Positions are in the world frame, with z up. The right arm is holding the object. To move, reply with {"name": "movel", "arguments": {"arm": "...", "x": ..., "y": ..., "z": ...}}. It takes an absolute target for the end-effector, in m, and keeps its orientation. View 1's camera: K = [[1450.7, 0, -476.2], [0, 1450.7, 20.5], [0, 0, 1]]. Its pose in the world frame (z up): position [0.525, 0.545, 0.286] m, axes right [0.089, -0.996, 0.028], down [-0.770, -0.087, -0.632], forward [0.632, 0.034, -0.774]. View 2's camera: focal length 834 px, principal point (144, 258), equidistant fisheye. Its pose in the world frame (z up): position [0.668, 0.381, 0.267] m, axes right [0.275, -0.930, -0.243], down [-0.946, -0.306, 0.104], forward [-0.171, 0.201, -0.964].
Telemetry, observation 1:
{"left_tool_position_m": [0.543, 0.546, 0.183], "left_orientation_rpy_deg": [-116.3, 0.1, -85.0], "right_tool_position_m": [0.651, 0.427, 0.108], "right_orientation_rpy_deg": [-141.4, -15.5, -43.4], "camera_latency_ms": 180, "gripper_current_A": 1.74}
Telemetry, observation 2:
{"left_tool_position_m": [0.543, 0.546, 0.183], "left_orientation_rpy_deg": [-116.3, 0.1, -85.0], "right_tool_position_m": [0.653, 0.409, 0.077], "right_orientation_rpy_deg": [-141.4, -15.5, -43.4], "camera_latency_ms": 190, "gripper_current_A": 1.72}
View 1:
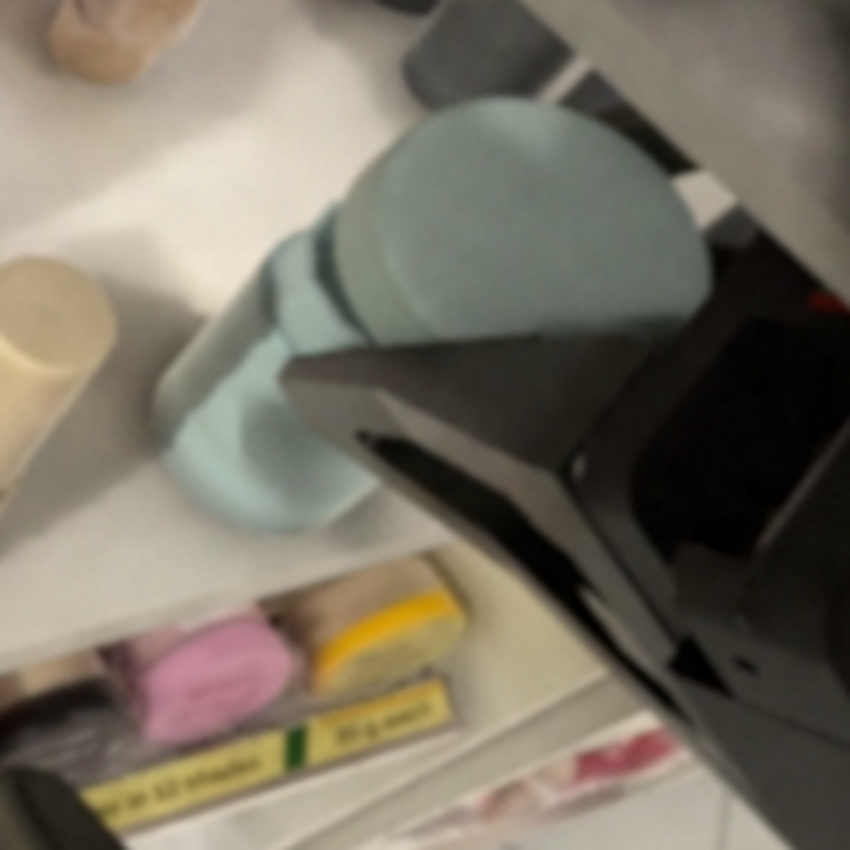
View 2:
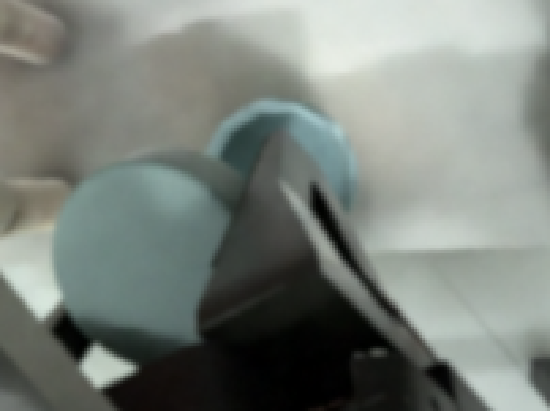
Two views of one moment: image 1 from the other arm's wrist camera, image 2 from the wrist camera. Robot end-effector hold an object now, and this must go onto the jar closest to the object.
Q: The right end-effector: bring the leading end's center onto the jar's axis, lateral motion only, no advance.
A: {"name": "movel", "arguments": {"arm": "right", "x": 0.671, "y": 0.397, "z": 0.077}}
